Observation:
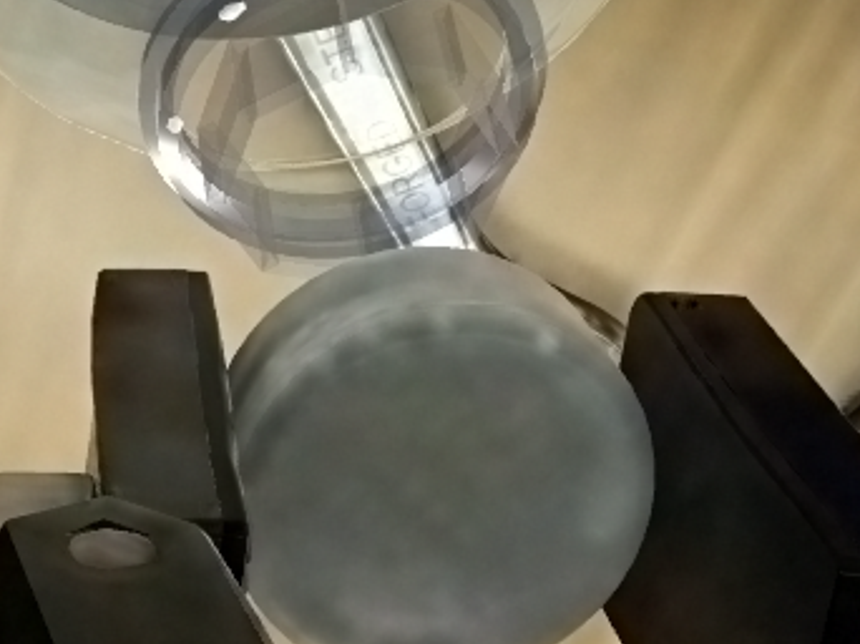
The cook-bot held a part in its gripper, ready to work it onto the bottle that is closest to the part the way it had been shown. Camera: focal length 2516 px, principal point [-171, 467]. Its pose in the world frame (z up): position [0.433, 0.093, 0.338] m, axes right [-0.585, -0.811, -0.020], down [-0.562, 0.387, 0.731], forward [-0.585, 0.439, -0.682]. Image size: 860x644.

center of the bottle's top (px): [360, 178]
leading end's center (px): [409, 436]
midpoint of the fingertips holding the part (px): [402, 412]
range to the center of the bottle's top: 18.3 cm
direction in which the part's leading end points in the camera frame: [0.04, -0.46, 0.89]
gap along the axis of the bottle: 22.9 mm
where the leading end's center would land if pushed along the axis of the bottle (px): [365, 205]
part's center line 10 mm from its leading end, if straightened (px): [431, 551]
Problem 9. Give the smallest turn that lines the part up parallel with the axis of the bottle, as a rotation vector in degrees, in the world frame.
[-11, -17, 0]
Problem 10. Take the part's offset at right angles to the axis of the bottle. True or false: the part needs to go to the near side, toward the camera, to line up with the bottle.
True
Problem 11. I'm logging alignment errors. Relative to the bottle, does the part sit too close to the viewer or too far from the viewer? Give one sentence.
It sits too far from the viewer.
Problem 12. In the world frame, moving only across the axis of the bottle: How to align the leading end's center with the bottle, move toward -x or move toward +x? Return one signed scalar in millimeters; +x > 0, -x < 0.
2.5
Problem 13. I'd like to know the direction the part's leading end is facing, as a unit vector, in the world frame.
[-0.28, 0.18, -0.94]
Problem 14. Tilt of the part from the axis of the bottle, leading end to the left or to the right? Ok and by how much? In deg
left, 4°
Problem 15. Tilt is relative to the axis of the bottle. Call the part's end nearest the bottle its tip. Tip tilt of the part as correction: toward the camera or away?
As correction, the tip should be tilted 19° toward the camera.
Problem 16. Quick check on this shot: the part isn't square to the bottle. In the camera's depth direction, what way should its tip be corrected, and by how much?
Toward the camera, 19°
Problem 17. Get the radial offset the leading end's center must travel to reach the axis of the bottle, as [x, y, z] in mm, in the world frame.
[2.5, -0.8, 0.0]
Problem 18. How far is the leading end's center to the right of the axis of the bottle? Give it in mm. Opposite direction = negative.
0.0
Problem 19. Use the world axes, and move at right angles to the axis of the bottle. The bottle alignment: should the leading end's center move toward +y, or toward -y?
-y
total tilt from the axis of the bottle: 20°
